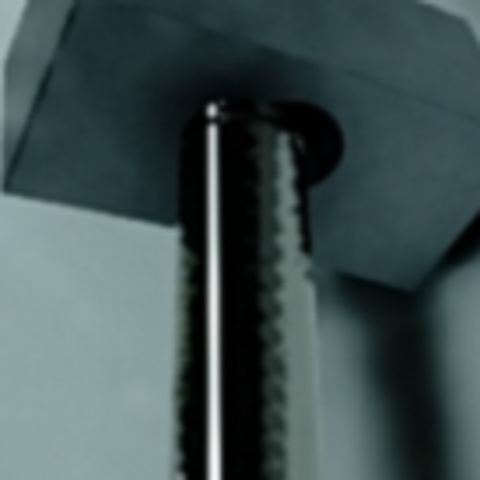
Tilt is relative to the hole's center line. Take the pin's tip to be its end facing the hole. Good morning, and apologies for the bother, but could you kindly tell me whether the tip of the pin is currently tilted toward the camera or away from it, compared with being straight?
Toward
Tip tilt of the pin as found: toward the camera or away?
As found, the tip is tilted 2° toward the camera.
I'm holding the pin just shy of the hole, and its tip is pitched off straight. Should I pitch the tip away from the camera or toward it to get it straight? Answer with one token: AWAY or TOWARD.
AWAY
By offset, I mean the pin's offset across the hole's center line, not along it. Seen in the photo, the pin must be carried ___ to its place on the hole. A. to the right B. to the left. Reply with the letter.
A
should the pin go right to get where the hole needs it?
yes
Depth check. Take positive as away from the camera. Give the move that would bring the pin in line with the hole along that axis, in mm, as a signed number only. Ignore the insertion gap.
+4.0
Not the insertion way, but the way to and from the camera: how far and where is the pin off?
4.0 mm too close to the camera
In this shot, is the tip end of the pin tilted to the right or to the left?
It's tilted to the right.
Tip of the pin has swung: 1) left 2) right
2
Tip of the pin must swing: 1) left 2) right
1
